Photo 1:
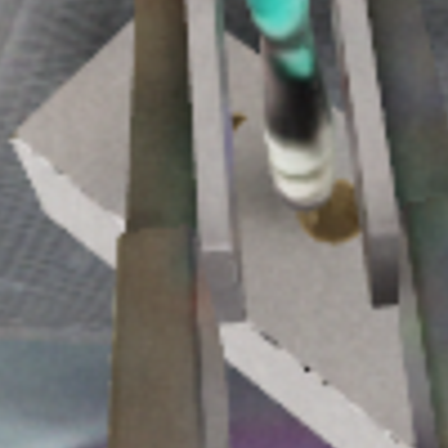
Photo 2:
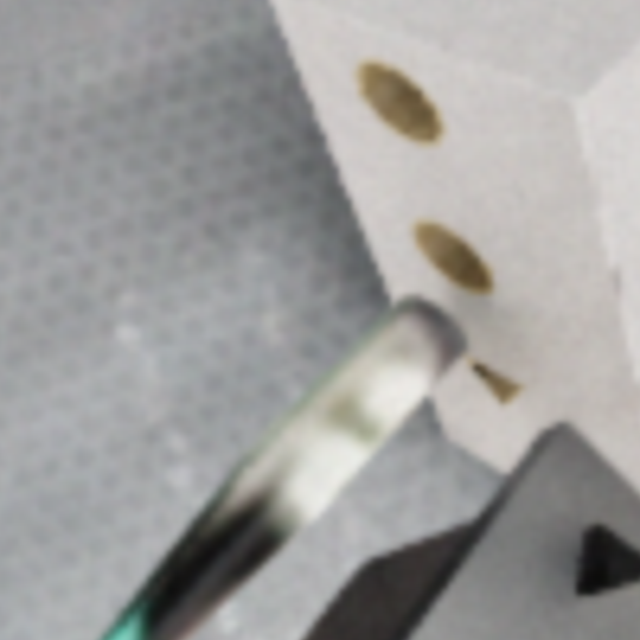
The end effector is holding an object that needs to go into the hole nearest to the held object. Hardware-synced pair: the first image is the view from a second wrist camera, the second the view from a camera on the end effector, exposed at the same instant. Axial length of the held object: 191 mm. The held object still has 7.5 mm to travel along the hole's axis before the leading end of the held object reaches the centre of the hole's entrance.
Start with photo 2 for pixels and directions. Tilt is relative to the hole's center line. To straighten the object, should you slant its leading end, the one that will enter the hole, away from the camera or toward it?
toward
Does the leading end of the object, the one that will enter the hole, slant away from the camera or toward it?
away
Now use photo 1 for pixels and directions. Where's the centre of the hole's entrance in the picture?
[333, 211]
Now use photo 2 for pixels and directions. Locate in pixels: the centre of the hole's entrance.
[452, 257]
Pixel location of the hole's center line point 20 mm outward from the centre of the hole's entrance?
[346, 361]
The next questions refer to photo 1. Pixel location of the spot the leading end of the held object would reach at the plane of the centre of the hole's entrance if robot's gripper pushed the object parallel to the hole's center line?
[305, 202]
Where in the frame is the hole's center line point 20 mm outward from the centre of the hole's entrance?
[330, 161]
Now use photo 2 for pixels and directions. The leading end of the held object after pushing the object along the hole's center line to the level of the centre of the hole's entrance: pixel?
[471, 287]
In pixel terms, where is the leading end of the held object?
[432, 326]
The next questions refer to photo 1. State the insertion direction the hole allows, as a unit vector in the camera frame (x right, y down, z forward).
[0.02, 0.54, 0.84]
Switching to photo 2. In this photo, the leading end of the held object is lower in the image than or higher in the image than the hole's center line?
Lower
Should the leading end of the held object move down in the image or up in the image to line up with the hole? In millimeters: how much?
Up, 4 mm
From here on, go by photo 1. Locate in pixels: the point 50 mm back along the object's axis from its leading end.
[301, 75]
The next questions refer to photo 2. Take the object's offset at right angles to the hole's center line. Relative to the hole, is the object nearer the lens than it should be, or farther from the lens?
Farther
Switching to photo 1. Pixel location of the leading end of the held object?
[304, 184]
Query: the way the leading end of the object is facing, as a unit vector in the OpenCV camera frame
[-0.01, 0.42, 0.91]
